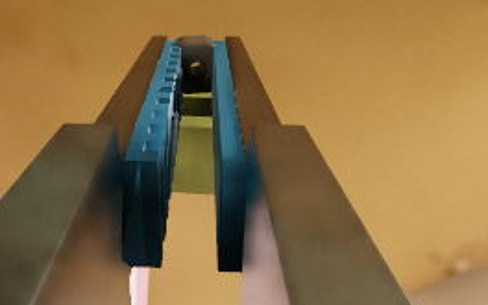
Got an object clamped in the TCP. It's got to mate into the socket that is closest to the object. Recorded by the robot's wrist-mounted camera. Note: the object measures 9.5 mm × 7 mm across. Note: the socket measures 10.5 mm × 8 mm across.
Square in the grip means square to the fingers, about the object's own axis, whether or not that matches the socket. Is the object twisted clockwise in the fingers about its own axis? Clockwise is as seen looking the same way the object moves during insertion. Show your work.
Across its leading end, its midline runs from (176, 89) to (214, 87)
Square in the fingers, that would run from (177, 87) to (214, 88)
So it's rolled about 8° anticlockwise
=> no
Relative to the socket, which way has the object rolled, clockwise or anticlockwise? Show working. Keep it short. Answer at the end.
Across its leading end, its midline runs from (176, 89) to (214, 87)
Matched to the socket, that would run from (177, 87) to (214, 88)
So it's rolled about 10° anticlockwise
=> anticlockwise
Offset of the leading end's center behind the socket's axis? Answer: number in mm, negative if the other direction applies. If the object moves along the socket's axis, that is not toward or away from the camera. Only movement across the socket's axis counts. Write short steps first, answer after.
Leading end at (195, 88), socket at (194, 106)
Gap along the axis ≈ 11.8 mm
Pushed straight in, it lands at (194, 123)
Its miss has a component of 17.0 px toward the viewer
Scale that way ≈ 2.58 px/mm
Offset = 17.0 / 2.58 = 6.6 mm
=> -6.6
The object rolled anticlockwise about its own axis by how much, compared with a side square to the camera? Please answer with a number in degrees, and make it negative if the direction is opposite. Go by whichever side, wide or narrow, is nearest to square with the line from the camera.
+7
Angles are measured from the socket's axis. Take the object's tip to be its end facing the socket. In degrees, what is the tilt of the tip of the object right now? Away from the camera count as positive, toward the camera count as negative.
-13°
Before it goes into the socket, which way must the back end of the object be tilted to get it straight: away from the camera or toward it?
The back end must be tilted 13° toward the camera.
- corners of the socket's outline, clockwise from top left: (177, 96), (213, 97), (213, 117), (173, 115)
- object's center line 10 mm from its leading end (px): (195, 49)
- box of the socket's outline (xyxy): [173, 96, 213, 117]
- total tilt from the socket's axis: 13 degrees
